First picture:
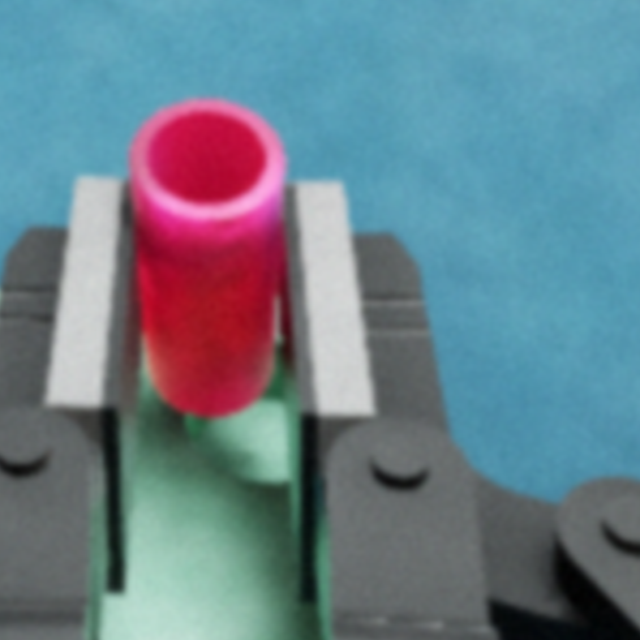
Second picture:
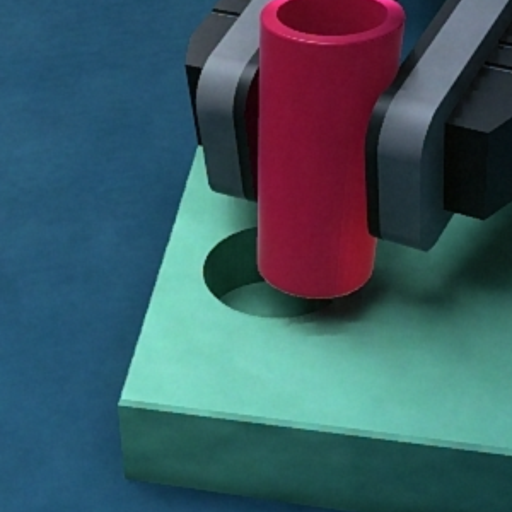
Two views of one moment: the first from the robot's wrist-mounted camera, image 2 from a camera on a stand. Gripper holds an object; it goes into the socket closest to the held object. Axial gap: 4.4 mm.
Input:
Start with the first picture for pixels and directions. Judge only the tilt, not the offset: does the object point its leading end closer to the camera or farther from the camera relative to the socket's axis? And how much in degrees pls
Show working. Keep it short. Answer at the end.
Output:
Leading end at [209, 364]
30 mm back along its center line: [207, 192]
If it were straight, that would be at [199, 169]
The difference has a component of 22.2 px closer to the camera
At about 6.83 px/mm, that's 22.2 / 6.83 = 3.3 mm
Its upper end leans asin(3.3 / 30) = 6° that way, so its leading end points farther from the camera
Final answer: Farther, 6 degrees
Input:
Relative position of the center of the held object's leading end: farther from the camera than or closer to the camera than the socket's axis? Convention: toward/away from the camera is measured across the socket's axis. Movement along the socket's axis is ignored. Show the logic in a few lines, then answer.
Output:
The first picture: leading end at [209, 364], socket at [269, 408]
The second picture: leading end at [314, 269], socket at [275, 269]
Let g be the gap along the axis, d the offset away from the first picture's camera, and s the offset to the right in the first picture
s ≈ -6.5 mm
In the first picture it looks 4.6 mm out along the axis: 0.63 g + 0.77 d + 0.02 s = 4.6
In the second picture it looks 0.1 mm out along the axis: 0.76 g - 0.59 d + 0.28 s = 0.1
Solving: g = 4.5 mm, d = 2.5 mm
Final answer: Farther
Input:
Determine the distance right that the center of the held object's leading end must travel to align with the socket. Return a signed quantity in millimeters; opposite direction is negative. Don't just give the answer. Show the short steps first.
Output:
Leading end at [209, 364], socket at [269, 408]
Gap along the axis ≈ 4.4 mm
Pushed straight in, it lands at [211, 390]
Its miss has a component of 57.1 px left
Scale that way ≈ 8.73 px/mm
Offset = 57.1 / 8.73 = 6.5 mm
Final answer: +6.5
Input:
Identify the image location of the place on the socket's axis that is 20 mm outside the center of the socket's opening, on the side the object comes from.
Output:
[265, 282]
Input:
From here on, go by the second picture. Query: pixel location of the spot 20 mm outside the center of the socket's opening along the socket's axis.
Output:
[277, 149]
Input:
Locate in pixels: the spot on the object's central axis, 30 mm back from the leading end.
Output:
[328, 57]
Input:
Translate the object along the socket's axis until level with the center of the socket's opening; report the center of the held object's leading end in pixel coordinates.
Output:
[313, 295]
